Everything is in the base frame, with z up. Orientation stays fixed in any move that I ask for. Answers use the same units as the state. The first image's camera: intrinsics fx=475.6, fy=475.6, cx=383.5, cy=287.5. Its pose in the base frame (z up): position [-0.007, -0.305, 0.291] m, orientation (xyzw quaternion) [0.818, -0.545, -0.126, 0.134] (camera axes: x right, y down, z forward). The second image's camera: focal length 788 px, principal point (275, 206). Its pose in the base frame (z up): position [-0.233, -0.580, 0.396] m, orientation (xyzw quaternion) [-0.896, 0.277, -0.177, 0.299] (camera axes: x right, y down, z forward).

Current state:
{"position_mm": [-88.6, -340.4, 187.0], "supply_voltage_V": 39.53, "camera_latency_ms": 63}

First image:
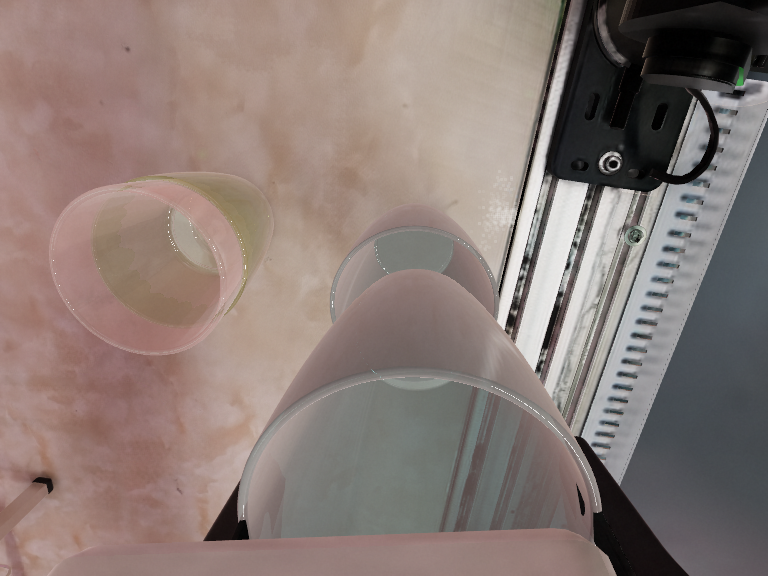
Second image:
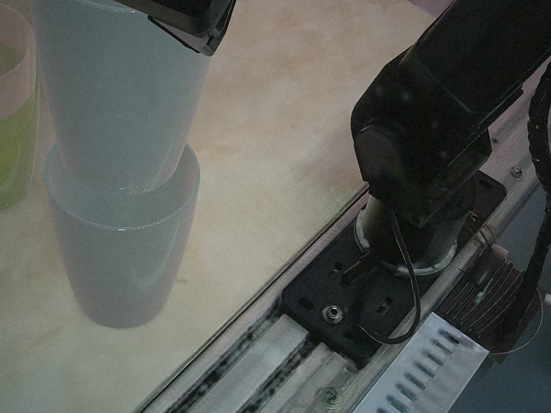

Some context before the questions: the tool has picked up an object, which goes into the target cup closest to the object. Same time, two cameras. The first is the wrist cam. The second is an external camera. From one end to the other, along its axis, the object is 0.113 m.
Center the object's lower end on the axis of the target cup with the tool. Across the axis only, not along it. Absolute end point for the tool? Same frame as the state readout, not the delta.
[-85.4, -337.9, 187.0]
